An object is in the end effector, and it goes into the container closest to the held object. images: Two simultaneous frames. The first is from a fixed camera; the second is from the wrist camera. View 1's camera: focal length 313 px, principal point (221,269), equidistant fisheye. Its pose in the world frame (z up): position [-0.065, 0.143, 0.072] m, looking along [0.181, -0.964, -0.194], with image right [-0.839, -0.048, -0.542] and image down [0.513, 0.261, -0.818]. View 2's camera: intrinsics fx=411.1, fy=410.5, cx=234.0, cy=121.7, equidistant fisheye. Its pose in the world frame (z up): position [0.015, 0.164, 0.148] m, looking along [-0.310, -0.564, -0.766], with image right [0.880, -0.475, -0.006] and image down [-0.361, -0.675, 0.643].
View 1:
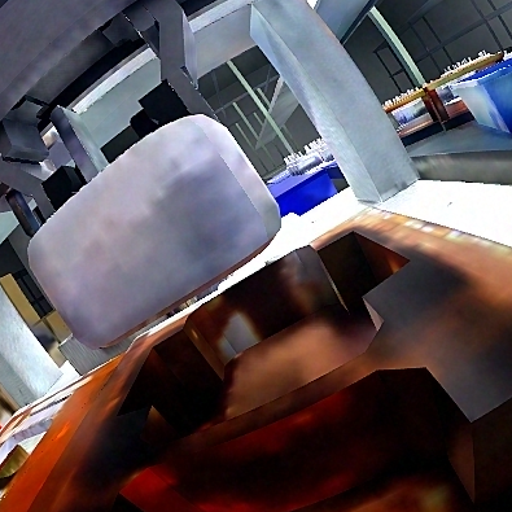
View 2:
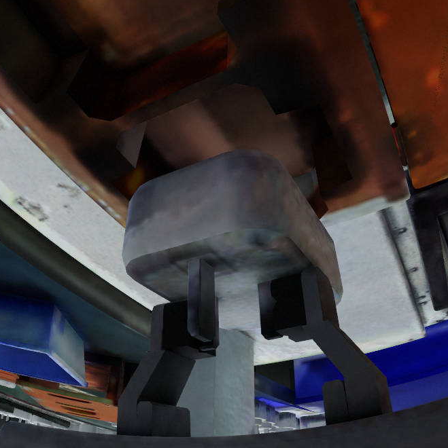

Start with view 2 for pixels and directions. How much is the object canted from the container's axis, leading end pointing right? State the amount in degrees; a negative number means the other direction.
-2.6
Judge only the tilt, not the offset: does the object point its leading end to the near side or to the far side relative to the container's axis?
near side
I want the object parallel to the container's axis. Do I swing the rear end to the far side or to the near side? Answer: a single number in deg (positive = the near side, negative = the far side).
3.2
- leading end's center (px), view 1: (202,271)
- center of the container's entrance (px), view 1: (247,318)
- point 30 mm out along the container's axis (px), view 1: (193,237)
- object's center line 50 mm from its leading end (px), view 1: (115,138)
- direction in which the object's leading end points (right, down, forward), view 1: [0.55, 0.83, 0.12]
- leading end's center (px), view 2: (240,221)
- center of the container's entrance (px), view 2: (230,182)
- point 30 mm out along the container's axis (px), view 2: (229,244)
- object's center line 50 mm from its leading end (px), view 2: (248,351)
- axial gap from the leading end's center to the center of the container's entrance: 19.9 mm
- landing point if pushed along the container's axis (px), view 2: (240,181)
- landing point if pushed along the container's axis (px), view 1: (237,322)
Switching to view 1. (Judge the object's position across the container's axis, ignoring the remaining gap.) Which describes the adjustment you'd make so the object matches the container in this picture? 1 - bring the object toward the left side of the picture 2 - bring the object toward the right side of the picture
2
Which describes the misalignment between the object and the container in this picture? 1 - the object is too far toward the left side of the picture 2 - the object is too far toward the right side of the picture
1
